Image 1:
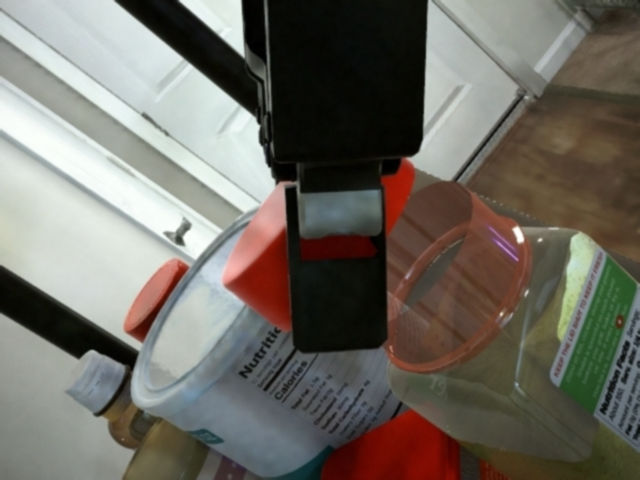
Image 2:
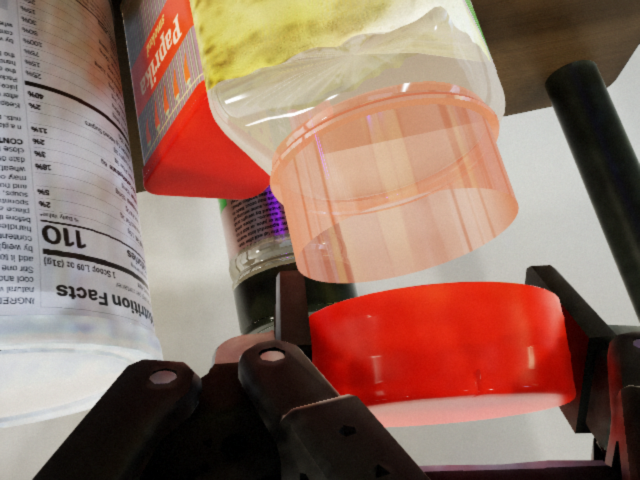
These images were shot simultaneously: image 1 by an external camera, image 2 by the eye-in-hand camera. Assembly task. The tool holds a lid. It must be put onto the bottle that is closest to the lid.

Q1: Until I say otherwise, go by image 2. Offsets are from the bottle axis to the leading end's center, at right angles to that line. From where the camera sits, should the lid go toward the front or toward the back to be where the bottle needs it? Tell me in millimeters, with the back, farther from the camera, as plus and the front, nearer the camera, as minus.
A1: -8.6 mm

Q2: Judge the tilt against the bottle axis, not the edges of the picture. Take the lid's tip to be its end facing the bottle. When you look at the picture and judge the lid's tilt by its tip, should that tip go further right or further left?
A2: The tip should go further left.

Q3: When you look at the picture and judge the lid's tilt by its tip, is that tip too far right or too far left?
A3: The tip is too far right.

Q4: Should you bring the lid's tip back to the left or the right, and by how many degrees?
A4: The left, 8.6°
